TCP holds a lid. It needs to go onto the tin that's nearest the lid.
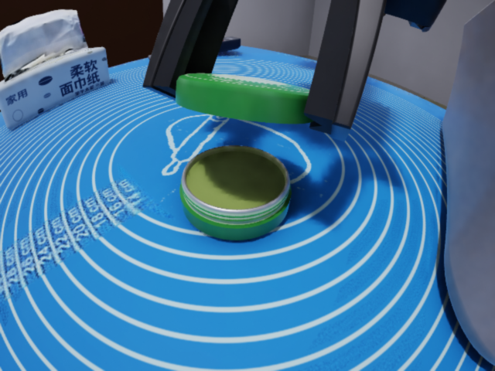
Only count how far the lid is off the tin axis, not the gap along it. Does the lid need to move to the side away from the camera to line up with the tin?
No
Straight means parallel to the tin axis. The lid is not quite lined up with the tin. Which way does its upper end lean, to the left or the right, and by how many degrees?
To the right, 5°
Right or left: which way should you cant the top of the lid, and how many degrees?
Left, 5 degrees
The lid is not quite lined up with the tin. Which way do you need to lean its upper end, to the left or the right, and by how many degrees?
To the left, 5°
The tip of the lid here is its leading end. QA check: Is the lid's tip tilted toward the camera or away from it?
The tip is tilted 11° toward the camera.
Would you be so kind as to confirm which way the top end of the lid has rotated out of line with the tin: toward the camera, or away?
Away
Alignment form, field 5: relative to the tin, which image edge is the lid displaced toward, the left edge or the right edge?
Right edge
